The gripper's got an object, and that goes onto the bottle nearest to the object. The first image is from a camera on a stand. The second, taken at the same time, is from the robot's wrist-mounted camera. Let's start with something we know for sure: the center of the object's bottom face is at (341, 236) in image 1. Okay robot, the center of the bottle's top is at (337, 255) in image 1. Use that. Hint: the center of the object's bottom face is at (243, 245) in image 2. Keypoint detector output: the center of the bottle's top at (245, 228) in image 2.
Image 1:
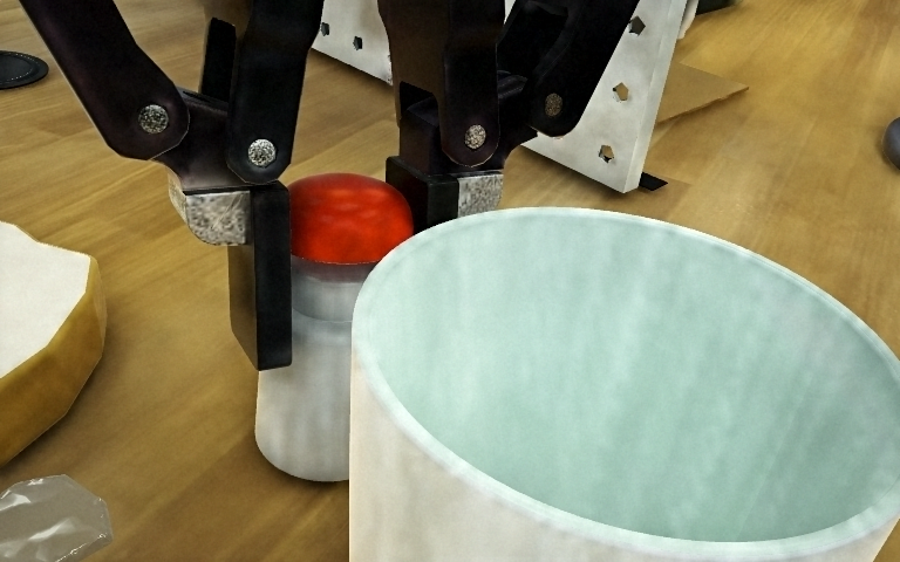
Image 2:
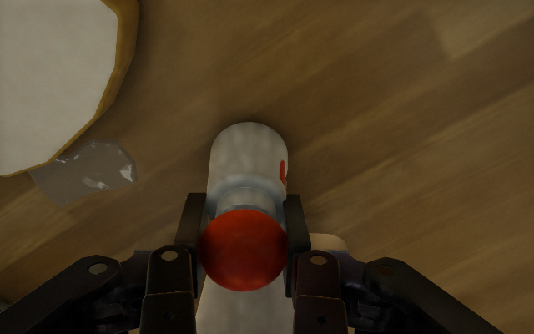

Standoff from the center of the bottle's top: 6 mm
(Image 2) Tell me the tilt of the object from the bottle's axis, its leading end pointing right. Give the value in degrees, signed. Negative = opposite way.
-1
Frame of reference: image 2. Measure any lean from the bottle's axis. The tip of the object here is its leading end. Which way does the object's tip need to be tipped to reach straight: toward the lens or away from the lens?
Toward the lens, by 8°.
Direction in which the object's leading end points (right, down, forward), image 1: [-0.08, 0.91, 0.41]
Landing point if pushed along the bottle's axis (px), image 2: (244, 233)
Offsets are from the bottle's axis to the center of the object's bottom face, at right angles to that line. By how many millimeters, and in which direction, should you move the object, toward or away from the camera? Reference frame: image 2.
2 mm toward the camera
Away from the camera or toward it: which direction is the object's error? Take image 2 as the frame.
Away from the camera.
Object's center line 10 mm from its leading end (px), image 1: (343, 191)
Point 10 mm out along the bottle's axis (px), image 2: (244, 248)
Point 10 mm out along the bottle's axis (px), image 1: (339, 214)
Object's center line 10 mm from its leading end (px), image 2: (243, 263)
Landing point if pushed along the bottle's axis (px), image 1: (340, 261)
